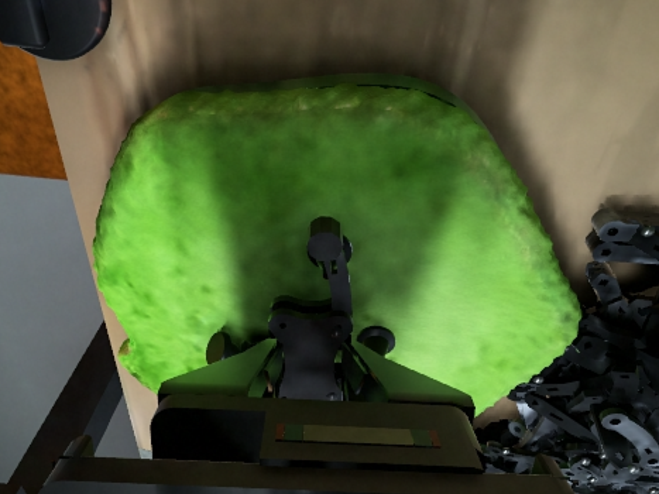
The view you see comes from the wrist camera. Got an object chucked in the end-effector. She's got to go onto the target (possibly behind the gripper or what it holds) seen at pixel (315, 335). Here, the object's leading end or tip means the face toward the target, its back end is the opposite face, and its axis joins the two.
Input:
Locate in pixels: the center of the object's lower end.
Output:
(310, 345)

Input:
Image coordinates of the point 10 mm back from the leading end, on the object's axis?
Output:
(309, 365)

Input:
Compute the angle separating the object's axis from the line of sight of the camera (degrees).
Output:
46.0

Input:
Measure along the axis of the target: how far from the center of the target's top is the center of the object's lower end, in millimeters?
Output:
13.3 mm

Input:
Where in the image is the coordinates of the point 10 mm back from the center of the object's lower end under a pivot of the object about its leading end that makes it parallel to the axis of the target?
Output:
(307, 365)

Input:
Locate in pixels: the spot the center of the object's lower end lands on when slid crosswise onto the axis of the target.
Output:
(312, 360)

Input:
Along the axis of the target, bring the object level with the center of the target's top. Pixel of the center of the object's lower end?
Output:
(313, 321)

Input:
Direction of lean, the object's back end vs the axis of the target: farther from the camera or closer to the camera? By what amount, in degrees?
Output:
0.9° closer

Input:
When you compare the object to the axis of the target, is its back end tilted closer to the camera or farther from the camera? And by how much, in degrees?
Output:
0.9° closer

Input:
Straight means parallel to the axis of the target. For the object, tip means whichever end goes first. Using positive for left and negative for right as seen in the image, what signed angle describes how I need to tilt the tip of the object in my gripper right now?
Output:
-4.4°

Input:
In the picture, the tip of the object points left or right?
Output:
left

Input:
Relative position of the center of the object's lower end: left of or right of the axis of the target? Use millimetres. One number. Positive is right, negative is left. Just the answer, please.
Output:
-1.5

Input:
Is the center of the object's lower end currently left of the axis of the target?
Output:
Yes

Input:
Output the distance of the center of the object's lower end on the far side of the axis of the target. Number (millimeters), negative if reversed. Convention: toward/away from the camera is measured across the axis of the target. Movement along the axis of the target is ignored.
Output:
-7.7

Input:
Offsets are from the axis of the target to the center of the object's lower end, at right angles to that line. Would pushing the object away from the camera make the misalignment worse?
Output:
No
